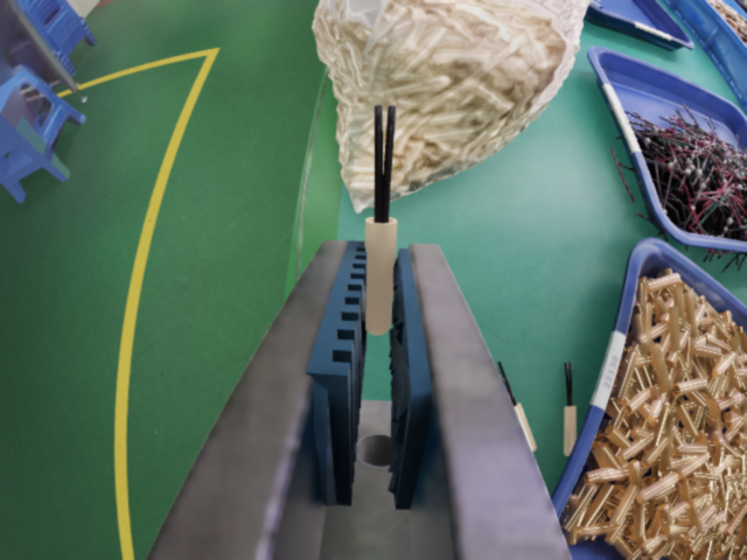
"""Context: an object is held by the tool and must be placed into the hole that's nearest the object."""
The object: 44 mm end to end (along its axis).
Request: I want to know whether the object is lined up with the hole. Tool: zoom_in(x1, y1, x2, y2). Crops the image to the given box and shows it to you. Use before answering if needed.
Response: zoom_in(120, 120, 520, 520)
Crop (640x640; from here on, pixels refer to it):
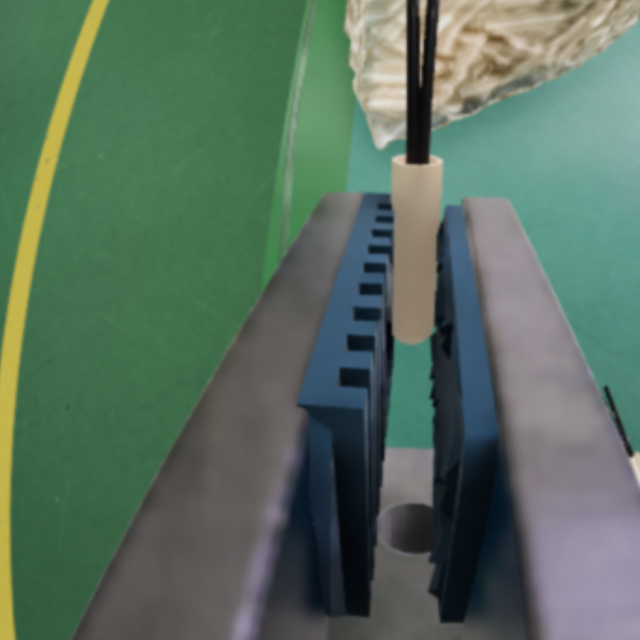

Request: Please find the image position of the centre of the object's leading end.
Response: [410, 336]

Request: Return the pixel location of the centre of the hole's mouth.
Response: [414, 527]

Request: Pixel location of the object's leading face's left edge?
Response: [388, 335]

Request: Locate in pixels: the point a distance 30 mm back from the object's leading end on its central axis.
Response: [419, 99]

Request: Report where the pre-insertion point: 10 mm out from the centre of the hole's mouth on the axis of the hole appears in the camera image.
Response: [418, 477]

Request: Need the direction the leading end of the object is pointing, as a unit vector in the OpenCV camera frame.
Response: [-0.03, 0.92, 0.39]

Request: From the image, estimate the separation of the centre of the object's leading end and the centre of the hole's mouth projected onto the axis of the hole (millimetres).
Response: 31.2 mm

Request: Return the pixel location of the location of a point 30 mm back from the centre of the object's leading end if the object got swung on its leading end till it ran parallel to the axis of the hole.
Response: [423, 97]

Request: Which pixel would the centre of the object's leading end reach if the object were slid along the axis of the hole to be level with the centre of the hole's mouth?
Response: [400, 516]

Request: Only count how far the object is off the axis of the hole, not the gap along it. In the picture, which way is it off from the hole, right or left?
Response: left

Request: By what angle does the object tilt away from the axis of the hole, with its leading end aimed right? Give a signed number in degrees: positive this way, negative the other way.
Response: 0.7

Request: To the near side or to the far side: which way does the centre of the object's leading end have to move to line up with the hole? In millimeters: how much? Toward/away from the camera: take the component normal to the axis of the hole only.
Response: Near side, 2.2 mm

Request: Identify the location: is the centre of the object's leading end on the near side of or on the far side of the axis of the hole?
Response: Far side

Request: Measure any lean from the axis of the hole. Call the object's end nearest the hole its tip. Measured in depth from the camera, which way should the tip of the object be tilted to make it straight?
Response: Toward the camera

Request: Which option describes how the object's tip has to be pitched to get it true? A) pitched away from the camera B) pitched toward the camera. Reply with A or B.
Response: B
